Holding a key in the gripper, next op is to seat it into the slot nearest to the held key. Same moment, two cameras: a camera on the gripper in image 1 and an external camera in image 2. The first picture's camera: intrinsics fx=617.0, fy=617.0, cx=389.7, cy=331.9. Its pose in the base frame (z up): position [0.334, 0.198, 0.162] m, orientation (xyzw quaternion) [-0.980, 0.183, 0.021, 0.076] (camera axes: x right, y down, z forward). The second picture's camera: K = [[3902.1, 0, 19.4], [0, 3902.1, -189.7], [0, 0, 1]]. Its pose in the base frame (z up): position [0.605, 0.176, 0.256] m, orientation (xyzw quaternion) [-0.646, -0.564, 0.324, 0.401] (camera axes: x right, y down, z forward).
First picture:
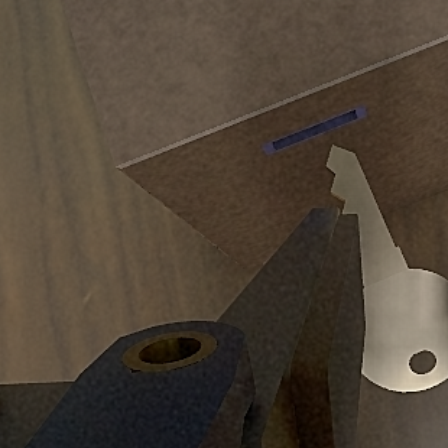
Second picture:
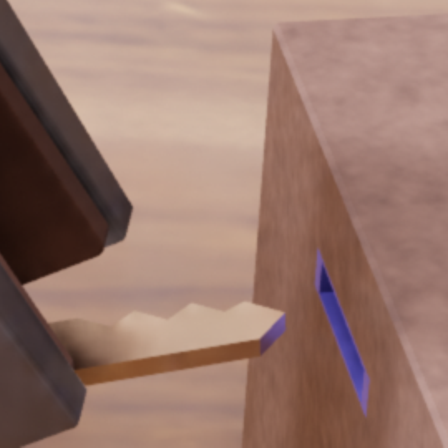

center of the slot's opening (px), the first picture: (314, 130)
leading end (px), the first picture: (334, 146)
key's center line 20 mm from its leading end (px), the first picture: (376, 250)
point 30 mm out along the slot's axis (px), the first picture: (372, 280)
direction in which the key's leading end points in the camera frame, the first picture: [-0.37, -0.93, 0.06]
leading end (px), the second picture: (285, 322)
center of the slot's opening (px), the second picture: (341, 330)
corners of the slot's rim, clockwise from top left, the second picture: (321, 261), (364, 370), (361, 402), (319, 292)
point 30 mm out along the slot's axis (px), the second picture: (2, 352)
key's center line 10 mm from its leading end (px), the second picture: (172, 340)
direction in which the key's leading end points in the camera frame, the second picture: [0.98, -0.13, 0.12]
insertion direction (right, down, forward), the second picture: [0.99, -0.04, 0.15]
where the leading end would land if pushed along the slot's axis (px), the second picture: (349, 318)
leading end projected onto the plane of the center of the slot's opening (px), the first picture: (323, 118)
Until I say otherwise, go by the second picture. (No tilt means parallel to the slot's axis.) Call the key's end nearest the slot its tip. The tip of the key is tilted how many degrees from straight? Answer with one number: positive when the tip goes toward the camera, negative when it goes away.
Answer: +3°
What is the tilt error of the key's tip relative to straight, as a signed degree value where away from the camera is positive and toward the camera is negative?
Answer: -3°
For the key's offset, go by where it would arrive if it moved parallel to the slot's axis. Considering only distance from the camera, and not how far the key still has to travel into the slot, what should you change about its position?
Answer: Move it farther from the camera
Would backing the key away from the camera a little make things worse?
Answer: No
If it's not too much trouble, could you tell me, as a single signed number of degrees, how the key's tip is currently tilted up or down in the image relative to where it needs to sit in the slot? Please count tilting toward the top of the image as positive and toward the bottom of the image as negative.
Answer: +5°
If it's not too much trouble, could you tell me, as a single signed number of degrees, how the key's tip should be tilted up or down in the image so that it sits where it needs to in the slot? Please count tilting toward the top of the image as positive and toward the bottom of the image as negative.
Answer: -5°
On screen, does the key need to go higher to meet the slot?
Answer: No
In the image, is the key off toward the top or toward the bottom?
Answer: Top
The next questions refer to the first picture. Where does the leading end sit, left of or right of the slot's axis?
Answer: right
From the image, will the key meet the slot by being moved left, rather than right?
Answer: Yes
